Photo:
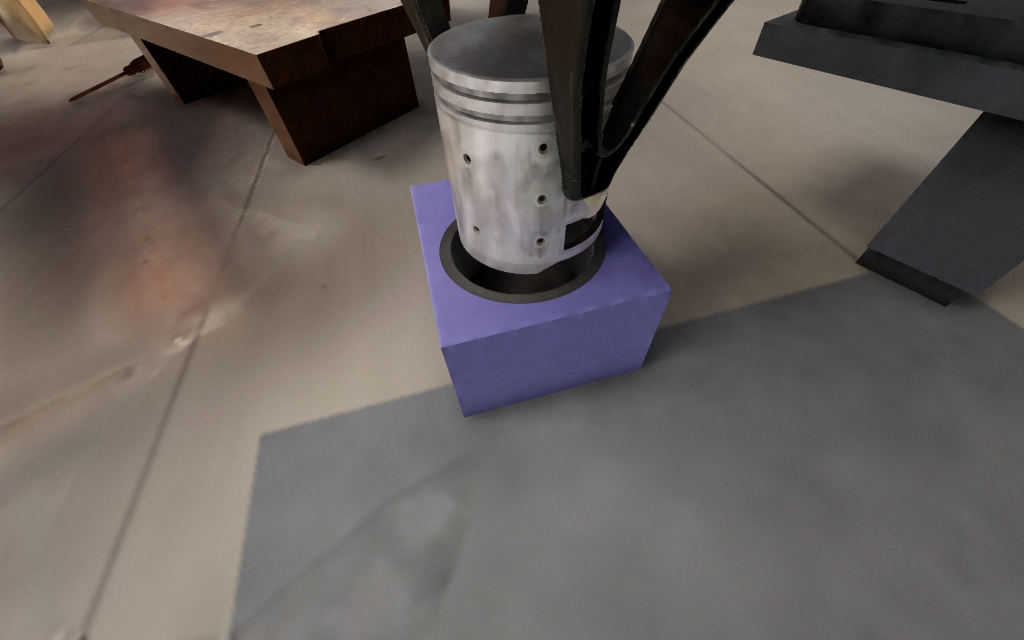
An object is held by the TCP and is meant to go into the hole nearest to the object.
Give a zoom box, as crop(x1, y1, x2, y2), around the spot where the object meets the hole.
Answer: crop(380, 0, 880, 500)
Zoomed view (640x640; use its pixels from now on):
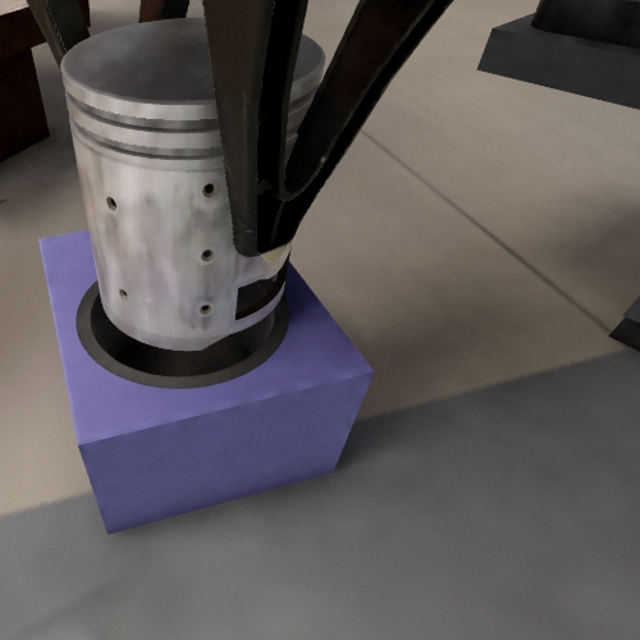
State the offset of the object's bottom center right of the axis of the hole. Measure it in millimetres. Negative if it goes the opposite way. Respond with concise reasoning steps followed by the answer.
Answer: Bottom at (190, 287), hole at (181, 309)
Gap along the axis ≈ 3.8 mm
Pushed straight in, it lands at (191, 298)
Its miss has a component of 9.8 px right
Scale that way ≈ 3.3 px/mm
Offset = 9.8 / 3.3 = 3.0 mm
=> 3.0
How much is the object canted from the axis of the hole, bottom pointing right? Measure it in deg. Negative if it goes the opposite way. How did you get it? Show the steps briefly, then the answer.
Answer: Bottom at (190, 287)
50 mm back along its center line: (191, 100)
If it were straight, that would be at (188, 99)
The difference has a component of 2.5 px right
At about 4.56 px/mm, that's 2.5 / 4.56 = 0.5 mm
Its top leans asin(0.5 / 50) = 1° that way, so its bottom points left
=> -1
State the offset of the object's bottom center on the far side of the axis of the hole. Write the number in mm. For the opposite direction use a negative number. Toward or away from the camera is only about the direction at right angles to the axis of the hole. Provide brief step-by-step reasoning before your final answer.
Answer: Bottom at (190, 287), hole at (181, 309)
Gap along the axis ≈ 3.8 mm
Pushed straight in, it lands at (191, 298)
Its miss has a component of 11.4 px farther from the camera
Scale that way ≈ 2.1 px/mm
Offset = 11.4 / 2.1 = 5.4 mm
=> 5.4
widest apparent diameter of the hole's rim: 184 px
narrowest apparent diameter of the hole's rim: 119 px
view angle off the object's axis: 53°
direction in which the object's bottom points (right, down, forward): [0.03, 0.63, 0.78]
